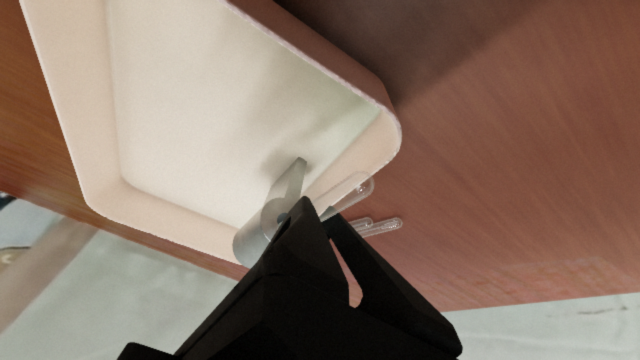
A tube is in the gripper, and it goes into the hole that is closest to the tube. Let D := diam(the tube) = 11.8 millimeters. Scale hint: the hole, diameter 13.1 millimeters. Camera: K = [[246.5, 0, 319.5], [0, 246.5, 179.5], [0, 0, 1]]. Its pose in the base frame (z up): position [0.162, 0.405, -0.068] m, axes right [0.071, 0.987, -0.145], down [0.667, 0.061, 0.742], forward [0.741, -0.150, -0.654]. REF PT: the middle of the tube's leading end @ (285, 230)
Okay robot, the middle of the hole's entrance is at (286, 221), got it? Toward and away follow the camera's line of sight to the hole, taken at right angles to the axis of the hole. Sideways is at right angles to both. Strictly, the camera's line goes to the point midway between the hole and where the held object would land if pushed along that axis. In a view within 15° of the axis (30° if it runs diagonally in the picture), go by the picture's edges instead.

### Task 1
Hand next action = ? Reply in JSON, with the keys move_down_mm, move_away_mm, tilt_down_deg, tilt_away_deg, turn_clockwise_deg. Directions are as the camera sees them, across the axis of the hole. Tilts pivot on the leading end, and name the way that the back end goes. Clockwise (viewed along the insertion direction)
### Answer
{"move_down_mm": -4.3, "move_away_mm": 9.9, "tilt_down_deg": -2, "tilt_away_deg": 4, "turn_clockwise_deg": 0}

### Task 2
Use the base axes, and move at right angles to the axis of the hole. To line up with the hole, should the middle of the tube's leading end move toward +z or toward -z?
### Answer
-z

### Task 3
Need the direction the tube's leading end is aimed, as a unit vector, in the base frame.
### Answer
[0.78, -0.62, -0.07]

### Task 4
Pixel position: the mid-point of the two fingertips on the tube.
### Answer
(312, 209)

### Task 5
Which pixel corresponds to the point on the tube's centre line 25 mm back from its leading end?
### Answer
(306, 217)

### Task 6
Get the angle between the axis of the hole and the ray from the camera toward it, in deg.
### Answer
35.9°

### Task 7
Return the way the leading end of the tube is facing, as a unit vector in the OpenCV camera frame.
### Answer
[-0.55, 0.43, 0.72]

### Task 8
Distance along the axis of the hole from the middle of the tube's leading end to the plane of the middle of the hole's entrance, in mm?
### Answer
8.1 mm

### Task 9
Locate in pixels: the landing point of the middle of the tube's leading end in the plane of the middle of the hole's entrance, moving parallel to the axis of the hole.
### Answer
(279, 235)

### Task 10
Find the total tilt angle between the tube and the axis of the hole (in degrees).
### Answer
4.3°
